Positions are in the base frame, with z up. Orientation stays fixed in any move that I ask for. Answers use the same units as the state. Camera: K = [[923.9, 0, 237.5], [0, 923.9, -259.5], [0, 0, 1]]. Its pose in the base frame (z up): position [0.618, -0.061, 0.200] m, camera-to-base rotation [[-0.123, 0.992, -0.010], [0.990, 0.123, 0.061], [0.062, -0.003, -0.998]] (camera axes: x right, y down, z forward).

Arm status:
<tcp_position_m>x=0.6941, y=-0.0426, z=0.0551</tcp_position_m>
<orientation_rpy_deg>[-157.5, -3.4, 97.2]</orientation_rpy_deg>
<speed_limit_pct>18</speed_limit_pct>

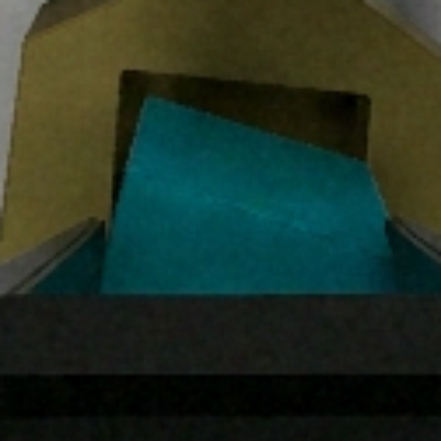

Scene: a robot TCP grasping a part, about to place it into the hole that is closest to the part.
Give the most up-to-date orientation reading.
[-157.5, -3.4, 97.2]
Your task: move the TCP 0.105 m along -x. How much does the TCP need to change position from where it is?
x=-0.1050, y=0.0000, z=0.0000
